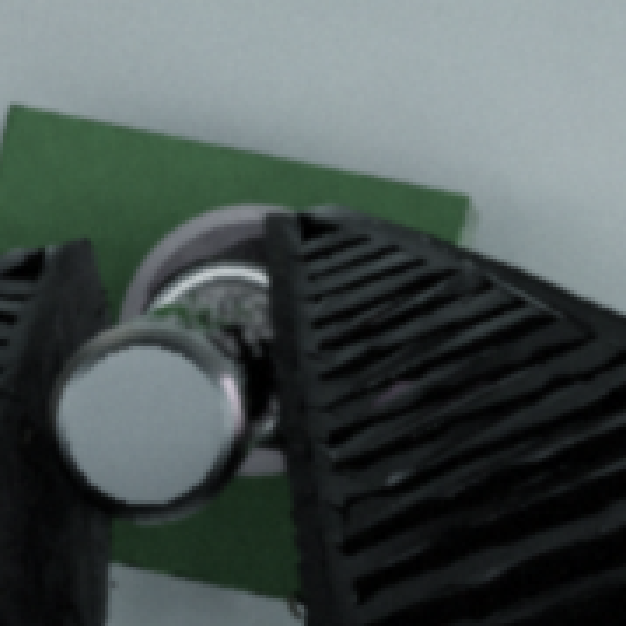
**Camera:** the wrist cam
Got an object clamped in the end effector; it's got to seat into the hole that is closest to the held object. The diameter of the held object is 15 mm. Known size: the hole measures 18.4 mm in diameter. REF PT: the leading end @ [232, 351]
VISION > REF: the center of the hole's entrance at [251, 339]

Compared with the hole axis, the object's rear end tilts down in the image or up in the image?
Down

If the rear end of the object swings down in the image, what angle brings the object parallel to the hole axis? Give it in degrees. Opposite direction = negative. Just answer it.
-4

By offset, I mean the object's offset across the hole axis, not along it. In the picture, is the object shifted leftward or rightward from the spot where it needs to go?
It's shifted leftward.

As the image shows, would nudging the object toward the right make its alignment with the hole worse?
No

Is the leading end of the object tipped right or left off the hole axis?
Left

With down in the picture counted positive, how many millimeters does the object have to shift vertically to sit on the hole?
-0.9 mm
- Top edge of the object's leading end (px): [232, 253]
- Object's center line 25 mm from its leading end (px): [202, 376]
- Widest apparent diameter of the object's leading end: 195 px
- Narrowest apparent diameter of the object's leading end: 193 px
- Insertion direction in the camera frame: [0.09, 0.06, 0.99]
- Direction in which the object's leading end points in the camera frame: [0.03, -0.01, 1.00]
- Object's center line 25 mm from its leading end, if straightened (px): [180, 349]
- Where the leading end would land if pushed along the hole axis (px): [236, 351]
